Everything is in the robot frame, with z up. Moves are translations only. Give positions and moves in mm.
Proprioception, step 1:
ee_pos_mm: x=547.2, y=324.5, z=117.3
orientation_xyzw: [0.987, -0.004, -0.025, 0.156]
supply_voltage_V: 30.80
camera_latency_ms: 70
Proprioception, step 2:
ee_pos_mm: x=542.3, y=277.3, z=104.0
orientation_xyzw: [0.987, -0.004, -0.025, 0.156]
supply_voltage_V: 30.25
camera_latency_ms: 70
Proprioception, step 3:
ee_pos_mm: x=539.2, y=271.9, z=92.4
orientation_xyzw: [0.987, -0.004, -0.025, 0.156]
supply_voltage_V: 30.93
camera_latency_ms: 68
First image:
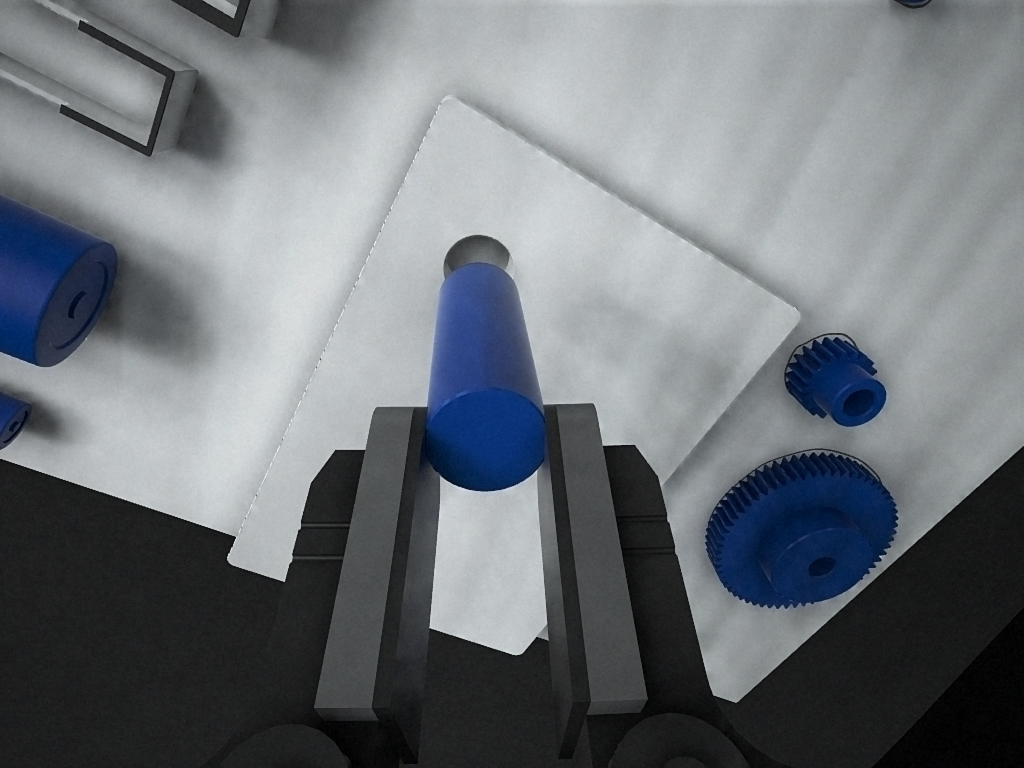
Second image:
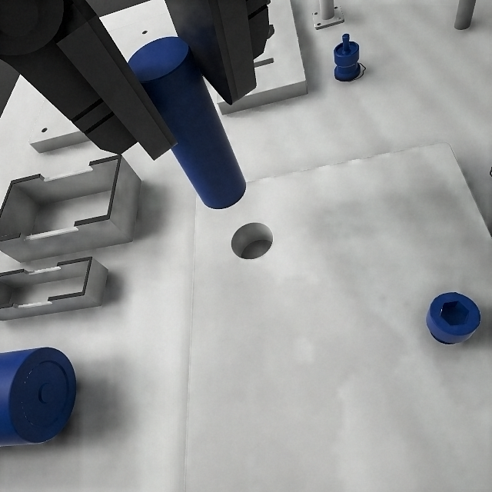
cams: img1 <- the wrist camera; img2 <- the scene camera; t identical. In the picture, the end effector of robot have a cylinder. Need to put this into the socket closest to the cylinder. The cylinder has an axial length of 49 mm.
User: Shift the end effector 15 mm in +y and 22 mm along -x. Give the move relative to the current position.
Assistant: x=-22.0, y=15.0, z=0.0

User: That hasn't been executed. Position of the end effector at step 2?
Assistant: x=542.3, y=277.3, z=104.0

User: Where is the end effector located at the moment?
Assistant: x=539.2, y=271.9, z=92.4
